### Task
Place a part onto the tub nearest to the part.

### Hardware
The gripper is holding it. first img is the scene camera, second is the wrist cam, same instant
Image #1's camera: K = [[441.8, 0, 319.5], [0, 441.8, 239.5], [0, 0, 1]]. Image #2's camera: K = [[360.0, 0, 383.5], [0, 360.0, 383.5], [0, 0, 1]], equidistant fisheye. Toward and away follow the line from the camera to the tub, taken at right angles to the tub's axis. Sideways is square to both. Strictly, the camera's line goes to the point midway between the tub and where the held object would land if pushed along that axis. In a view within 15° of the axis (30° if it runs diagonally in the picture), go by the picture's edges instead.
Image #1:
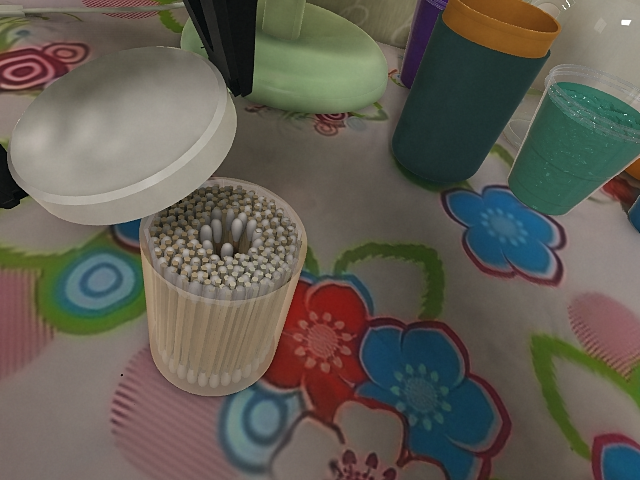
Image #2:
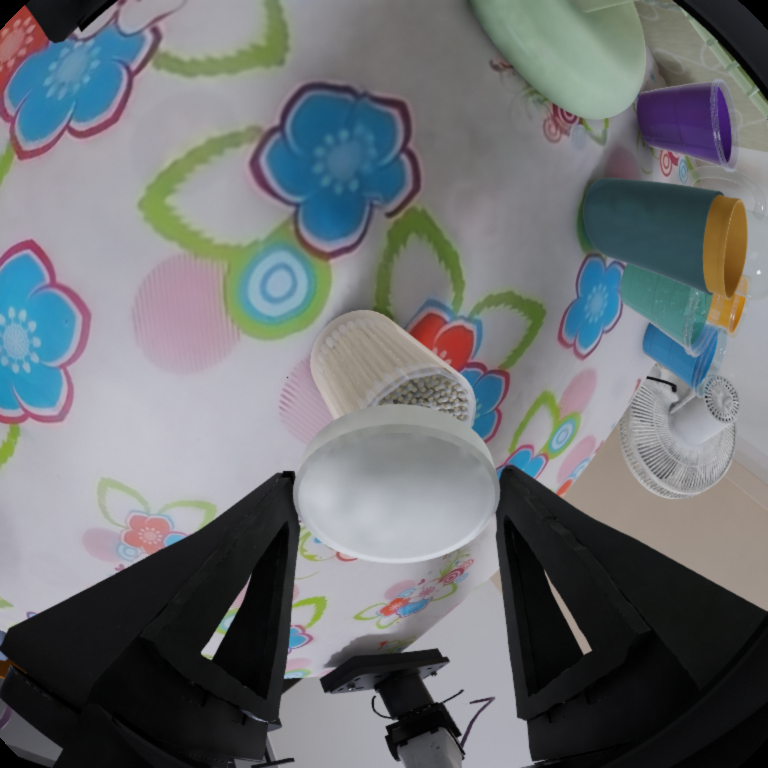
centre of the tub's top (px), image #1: (226, 229)
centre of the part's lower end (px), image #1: (133, 138)
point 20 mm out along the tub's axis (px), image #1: (231, 183)
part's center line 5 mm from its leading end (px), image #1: (124, 124)
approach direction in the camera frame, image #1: [-0.22, 0.67, 0.71]
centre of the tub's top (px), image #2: (419, 430)
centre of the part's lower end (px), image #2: (397, 486)
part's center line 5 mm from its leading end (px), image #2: (397, 499)
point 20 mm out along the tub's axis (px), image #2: (446, 462)
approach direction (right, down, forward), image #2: [-0.39, -0.44, 0.81]
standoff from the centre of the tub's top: 32.0 mm
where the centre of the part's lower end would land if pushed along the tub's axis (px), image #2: (358, 425)
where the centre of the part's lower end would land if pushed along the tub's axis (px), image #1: (141, 224)
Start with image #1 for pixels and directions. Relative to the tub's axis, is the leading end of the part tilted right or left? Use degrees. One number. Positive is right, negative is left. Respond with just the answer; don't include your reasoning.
22
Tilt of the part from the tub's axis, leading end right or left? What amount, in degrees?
22° right
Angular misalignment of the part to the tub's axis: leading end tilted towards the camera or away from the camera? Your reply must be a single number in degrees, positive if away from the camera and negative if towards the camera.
8
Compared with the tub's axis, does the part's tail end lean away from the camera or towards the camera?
towards
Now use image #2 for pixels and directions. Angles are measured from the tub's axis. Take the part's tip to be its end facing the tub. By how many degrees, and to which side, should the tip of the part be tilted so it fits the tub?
21° to the left
